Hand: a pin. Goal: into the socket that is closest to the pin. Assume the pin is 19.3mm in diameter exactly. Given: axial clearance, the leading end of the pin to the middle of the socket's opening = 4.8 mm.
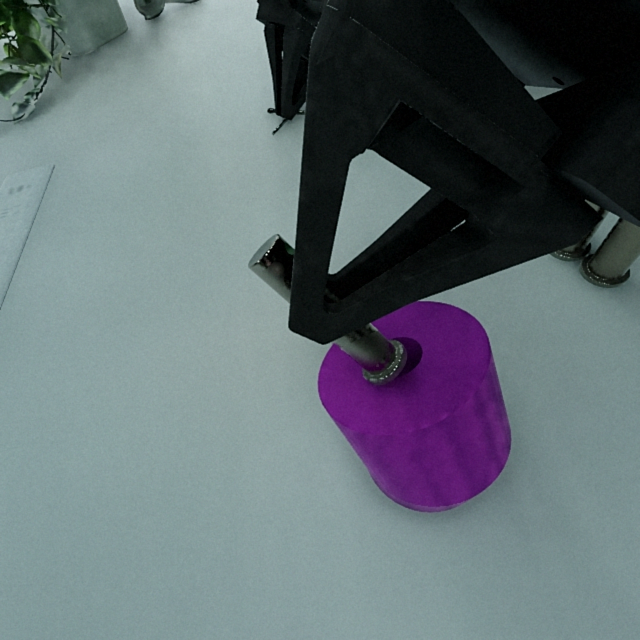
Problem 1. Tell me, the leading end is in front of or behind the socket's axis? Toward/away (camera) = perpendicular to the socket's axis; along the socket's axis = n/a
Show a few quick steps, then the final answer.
Leading end at (386, 364), socket at (395, 356)
Gap along the axis ≈ 4.8 mm
Pushed straight in, it lands at (390, 372)
Its miss has a component of 12.6 px toward the viewer
Scale that way ≈ 1.76 px/mm
Offset = 12.6 / 1.76 = 7.2 mm
Final answer: in front
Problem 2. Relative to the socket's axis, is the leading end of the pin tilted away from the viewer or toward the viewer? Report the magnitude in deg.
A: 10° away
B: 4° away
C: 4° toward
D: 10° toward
C
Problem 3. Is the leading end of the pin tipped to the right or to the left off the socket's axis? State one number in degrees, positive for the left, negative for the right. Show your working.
Leading end at (386, 364)
50 mm back along its center line: (295, 280)
If it were straight, that would be at (334, 258)
The difference has a component of 45.5 px to the left
At about 3.12 px/mm, that's 45.5 / 3.12 = 14.6 mm
Its rear end leans asin(14.6 / 50) = 17° that way, so its leading end points to the right
Final answer: -17
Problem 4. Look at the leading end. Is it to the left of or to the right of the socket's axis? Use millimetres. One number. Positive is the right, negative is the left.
-4.3
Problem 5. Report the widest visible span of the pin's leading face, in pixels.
50
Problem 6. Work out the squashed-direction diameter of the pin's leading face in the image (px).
31
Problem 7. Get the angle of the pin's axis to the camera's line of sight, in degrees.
53
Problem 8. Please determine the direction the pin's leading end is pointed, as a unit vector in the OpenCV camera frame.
[0.68, 0.60, 0.42]
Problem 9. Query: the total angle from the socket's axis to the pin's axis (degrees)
17
